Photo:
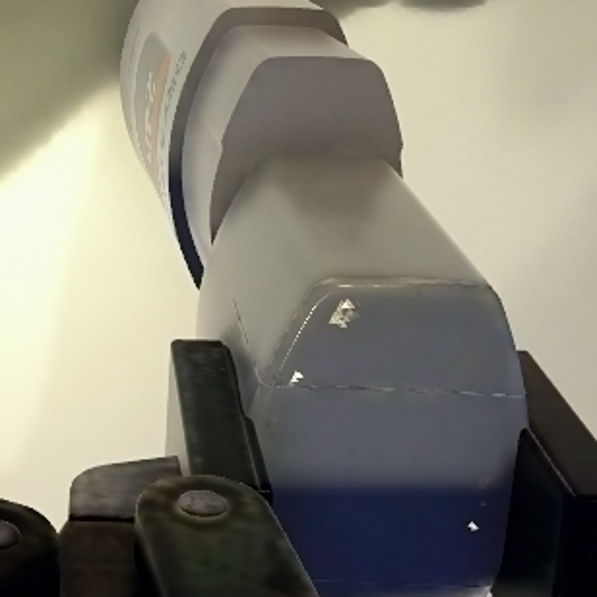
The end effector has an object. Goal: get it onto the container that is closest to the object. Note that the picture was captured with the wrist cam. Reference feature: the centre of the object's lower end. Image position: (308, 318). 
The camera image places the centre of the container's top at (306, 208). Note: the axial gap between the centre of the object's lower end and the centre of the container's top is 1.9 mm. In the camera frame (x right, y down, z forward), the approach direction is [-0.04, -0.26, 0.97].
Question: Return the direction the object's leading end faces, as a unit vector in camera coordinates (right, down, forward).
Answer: [0.01, -0.31, 0.95]
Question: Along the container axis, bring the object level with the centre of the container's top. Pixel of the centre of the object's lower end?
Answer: (304, 313)
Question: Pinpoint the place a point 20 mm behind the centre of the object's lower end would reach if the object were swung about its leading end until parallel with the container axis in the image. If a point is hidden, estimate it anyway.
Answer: (345, 376)
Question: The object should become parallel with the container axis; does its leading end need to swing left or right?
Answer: left
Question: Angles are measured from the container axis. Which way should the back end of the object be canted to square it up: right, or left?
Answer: It should be canted right.
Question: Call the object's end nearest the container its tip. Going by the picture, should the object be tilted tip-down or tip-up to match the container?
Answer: tip-down
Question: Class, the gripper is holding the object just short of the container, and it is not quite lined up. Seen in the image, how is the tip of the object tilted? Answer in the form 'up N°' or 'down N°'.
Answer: up 3°
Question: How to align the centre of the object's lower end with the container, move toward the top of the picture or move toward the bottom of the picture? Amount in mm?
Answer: 14.6 mm up
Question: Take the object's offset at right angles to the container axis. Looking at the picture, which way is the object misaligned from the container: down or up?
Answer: Down
